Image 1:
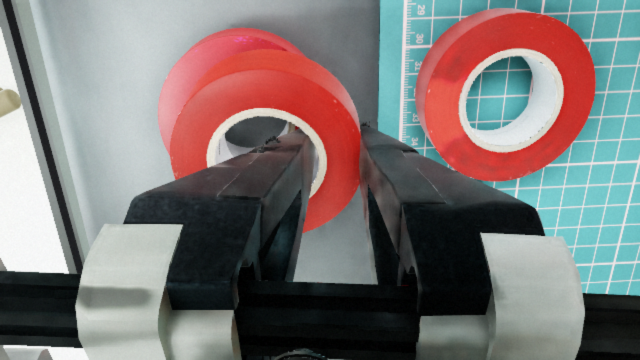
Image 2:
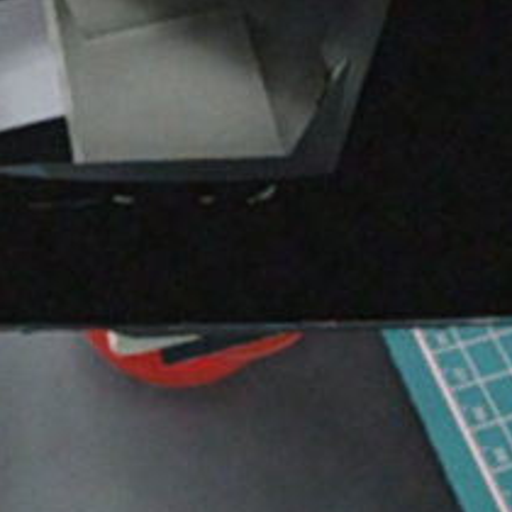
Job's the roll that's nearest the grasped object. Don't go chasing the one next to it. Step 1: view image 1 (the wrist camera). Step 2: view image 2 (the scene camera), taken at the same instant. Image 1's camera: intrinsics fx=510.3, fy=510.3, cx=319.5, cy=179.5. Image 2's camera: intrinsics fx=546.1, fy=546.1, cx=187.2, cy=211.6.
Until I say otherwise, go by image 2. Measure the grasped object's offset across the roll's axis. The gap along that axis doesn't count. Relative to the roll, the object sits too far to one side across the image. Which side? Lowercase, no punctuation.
right

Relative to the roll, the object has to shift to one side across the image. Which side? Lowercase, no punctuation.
left

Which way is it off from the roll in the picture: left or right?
Right

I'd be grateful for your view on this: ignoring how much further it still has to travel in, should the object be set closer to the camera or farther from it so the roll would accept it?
closer

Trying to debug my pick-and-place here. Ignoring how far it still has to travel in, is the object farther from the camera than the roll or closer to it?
Farther

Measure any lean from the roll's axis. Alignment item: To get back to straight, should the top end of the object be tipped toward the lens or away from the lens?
The top end should be tipped 8.5° away from the lens.
